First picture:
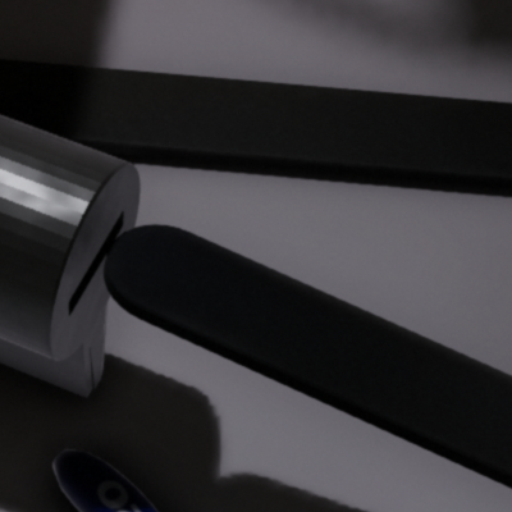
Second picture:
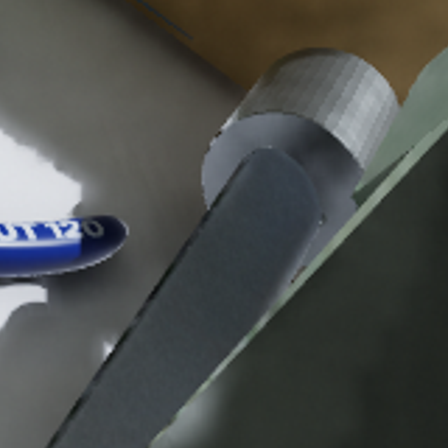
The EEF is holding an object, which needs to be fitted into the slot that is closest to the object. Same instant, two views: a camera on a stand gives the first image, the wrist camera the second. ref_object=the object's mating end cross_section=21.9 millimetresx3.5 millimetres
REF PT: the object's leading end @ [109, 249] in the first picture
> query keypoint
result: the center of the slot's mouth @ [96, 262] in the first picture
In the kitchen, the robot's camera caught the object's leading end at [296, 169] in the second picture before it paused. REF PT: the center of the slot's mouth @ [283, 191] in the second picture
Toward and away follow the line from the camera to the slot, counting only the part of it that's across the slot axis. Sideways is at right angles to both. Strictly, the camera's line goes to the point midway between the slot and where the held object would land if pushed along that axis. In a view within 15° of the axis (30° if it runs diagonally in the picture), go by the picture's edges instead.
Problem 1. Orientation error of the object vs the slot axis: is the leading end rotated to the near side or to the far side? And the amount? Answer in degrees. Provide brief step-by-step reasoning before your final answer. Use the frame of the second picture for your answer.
Leading end at [296, 169]
50 mm back along its center line: [212, 306]
If it were straight, that would be at [228, 285]
The difference has a component of 28.2 px to the far side
At about 4.41 px/mm, that's 28.2 / 4.41 = 6.4 mm
Its rear end leans asin(6.4 / 50) = 7° that way, so its leading end points to the near side
Answer: near side, 7°
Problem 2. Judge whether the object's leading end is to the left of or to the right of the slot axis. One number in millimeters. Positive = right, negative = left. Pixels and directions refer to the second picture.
0.0
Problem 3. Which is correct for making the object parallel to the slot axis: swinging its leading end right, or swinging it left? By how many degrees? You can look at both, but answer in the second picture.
left, 1°
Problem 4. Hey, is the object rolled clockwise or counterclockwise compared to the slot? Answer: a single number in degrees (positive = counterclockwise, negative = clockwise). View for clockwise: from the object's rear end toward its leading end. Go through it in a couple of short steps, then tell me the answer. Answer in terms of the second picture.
Across its leading end, its midline runs from [279, 150] to [312, 187]
Matched to the slot, that would run from [276, 152] to [315, 185]
So it's rolled about 10° clockwise
Answer: -10
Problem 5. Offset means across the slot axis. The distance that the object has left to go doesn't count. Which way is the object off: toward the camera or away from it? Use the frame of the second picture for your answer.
Toward the camera, 8.6 mm.
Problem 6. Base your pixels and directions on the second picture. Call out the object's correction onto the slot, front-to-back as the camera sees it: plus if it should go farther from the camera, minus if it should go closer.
+8.6 mm
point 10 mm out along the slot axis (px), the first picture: [145, 282]
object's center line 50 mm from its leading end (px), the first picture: [366, 365]
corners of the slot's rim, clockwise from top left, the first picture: [123, 209], [123, 225], [68, 317], [68, 302]
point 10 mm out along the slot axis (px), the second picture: [271, 211]
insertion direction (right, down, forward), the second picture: [0.35, -0.35, 0.87]
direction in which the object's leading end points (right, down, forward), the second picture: [0.40, -0.45, 0.80]
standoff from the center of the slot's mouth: 3.6 mm
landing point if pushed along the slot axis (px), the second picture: [300, 162]
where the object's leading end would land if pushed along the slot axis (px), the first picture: [91, 243]
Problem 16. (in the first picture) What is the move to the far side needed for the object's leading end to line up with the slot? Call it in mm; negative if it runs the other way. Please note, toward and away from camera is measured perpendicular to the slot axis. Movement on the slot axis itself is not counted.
8.1
